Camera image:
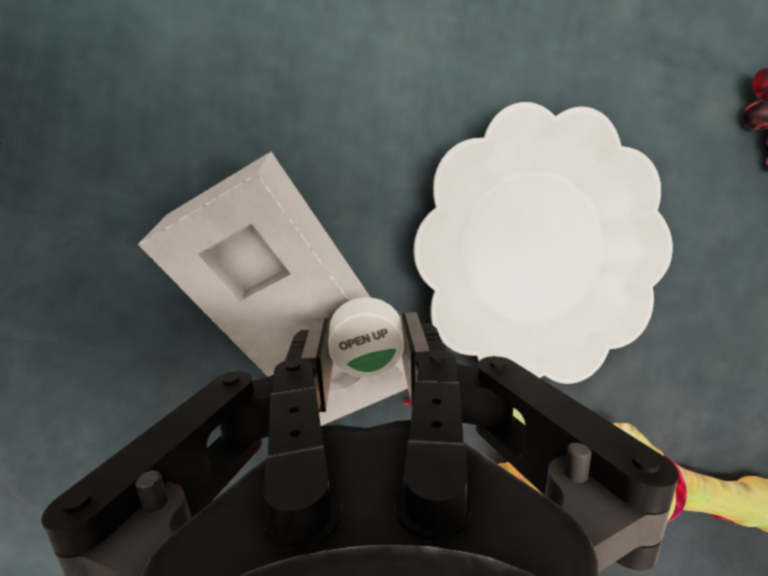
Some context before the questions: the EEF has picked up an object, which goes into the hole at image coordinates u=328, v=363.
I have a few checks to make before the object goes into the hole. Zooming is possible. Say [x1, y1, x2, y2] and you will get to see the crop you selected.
[220, 140, 520, 440]
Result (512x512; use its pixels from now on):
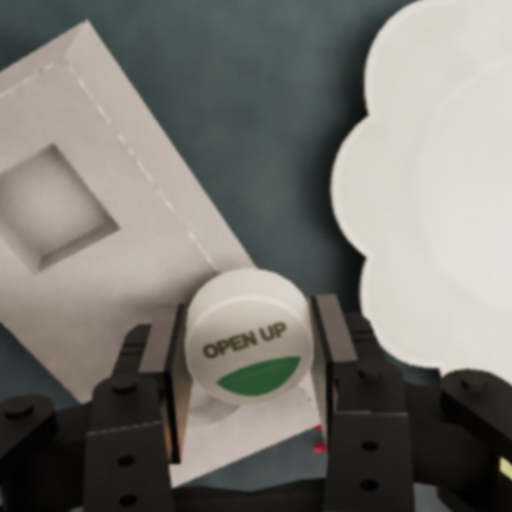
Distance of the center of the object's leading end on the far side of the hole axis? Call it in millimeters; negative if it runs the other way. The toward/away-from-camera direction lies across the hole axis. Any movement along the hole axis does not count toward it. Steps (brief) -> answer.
Leading end at (249, 323), hole at (185, 380)
Gap along the axis ≈ 7.8 mm
Pushed straight in, it lands at (248, 305)
Its miss has a component of 75.7 px toward the camera
Scale that way ≈ 2.87 px/mm
Offset = 75.7 / 2.87 = 26.4 mm
Final answer: -26.4
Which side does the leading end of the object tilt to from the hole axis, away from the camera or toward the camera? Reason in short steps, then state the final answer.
Leading end at (249, 323)
10 mm back along its center line: (249, 345)
If it were straight, that would be at (250, 349)
The difference has a component of 3.7 px toward the camera
At about 3.22 px/mm, that's 3.7 / 3.22 = 1.1 mm
Its tail end leans asin(1.1 / 10) = 6° that way, so its leading end points away from the camera
Final answer: Away
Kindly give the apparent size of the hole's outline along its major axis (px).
132 px
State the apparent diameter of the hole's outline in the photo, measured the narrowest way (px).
99 px
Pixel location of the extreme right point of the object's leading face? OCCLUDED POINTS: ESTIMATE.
(310, 324)
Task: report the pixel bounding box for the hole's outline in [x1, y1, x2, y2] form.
[118, 328, 251, 427]
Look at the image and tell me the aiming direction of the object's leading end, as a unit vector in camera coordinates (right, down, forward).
[-0.05, -0.43, 0.90]
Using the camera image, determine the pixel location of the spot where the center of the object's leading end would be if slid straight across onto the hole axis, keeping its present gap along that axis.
(183, 400)
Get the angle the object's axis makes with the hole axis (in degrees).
7°
